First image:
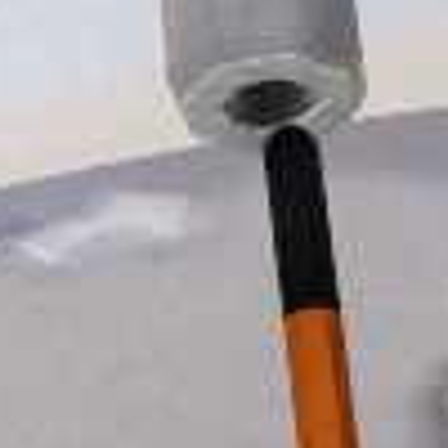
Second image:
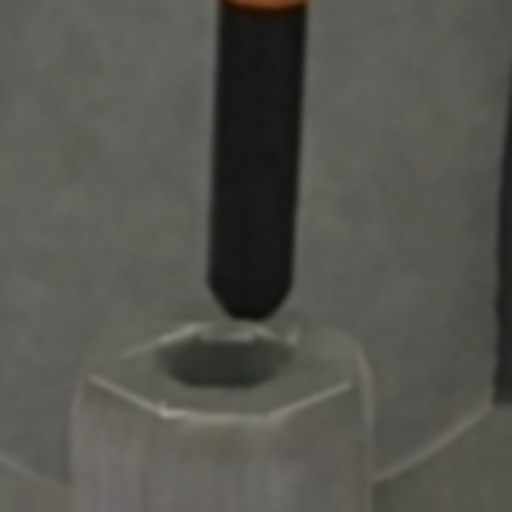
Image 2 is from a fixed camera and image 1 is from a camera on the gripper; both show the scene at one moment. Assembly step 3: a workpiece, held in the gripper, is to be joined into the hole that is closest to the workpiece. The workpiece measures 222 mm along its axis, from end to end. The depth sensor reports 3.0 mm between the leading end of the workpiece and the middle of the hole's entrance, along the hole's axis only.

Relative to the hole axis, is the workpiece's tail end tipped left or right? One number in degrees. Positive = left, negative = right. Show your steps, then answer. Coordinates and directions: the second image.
Leading end at (249, 313)
10 mm back along its center line: (255, 199)
If it were straight, that would be at (249, 199)
The difference has a component of 5.0 px right
At about 12.55 px/mm, that's 5.0 / 12.55 = 0.4 mm
Its tail end leans asin(0.4 / 10) = 2° that way, so its leading end points left
So: -2

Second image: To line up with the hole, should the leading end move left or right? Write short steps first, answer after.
Leading end at (249, 313), hole at (223, 356)
Gap along the axis ≈ 3.0 mm
Pushed straight in, it lands at (249, 347)
Its miss has a component of 26.2 px right
Scale that way ≈ 12.38 px/mm
Offset = 26.2 / 12.38 = 2.1 mm
So: left

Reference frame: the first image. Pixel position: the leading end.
(288, 132)

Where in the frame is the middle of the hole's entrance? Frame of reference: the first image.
(270, 106)

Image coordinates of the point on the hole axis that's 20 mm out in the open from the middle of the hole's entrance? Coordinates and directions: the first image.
(283, 236)

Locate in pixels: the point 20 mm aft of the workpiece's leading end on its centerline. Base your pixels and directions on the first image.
(305, 265)

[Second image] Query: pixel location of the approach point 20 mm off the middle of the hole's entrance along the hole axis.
(223, 126)

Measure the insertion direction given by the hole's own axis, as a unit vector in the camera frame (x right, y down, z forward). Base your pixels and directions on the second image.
[-0.02, 0.90, 0.44]

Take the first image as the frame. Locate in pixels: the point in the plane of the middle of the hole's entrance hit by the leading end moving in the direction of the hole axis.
(286, 113)
